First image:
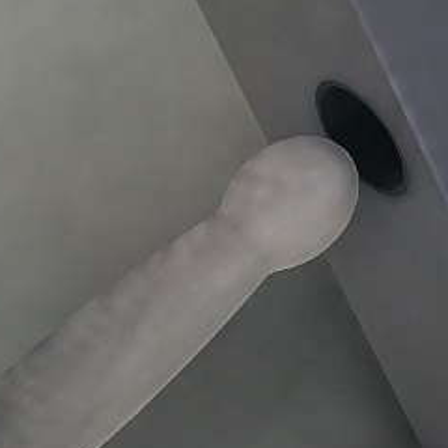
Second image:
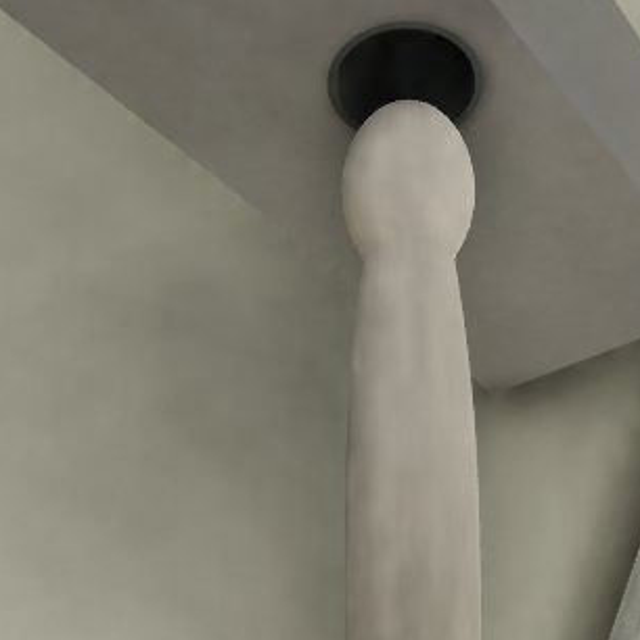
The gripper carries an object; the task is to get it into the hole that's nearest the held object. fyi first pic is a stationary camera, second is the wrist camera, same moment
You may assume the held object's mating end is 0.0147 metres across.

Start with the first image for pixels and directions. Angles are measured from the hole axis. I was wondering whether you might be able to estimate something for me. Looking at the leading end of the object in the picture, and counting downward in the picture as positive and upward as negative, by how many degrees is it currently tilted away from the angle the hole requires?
-5.0°

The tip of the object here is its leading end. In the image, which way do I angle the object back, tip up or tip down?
Tip down

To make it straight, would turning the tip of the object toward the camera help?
No

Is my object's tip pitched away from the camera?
No.
